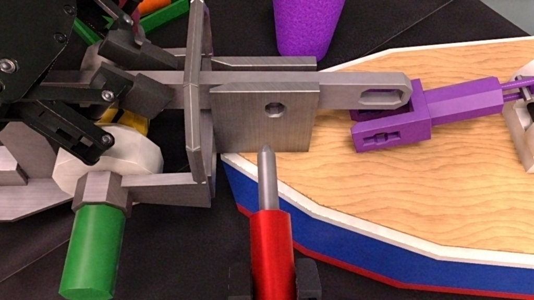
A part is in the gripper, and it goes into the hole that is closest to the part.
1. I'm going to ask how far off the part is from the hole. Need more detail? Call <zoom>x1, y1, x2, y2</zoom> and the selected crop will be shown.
<zoom>180, 90, 340, 250</zoom>
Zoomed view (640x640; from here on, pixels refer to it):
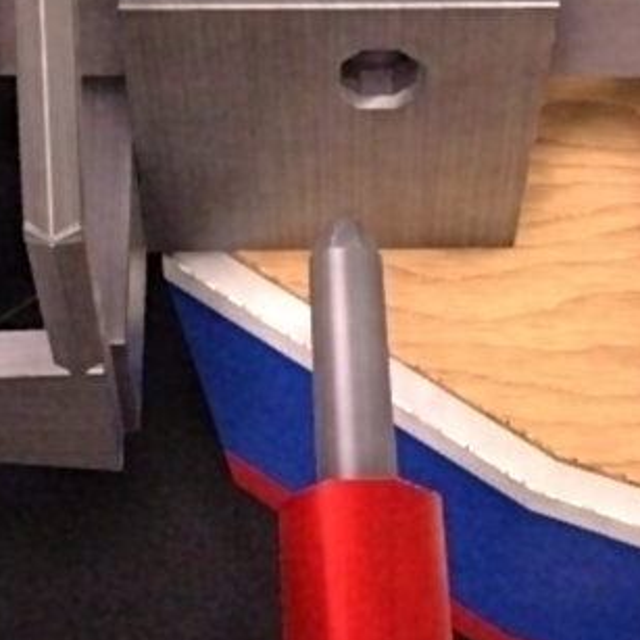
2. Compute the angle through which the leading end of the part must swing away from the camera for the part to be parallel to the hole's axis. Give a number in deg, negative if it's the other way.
2.3
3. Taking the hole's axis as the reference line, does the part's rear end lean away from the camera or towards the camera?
Away
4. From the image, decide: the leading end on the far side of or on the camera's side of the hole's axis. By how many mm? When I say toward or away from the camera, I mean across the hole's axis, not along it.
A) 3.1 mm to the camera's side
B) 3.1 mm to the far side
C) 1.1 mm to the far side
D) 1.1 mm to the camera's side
A
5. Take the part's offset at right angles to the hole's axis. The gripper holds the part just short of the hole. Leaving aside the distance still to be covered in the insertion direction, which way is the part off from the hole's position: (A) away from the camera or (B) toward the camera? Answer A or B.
B
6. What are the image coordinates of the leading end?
(342, 226)
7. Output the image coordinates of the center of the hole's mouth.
(379, 78)
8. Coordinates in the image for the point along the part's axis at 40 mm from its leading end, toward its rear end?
(362, 571)
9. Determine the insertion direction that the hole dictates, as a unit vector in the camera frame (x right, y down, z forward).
[-0.03, -0.84, 0.54]
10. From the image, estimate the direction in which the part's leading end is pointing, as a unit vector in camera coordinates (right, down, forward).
[-0.05, -0.86, 0.51]
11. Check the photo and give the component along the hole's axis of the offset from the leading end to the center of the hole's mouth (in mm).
22.7 mm
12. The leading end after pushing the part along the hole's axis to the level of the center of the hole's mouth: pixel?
(338, 64)
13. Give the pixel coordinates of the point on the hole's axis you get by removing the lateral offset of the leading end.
(386, 239)
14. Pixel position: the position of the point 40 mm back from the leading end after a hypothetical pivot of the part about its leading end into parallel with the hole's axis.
(352, 566)
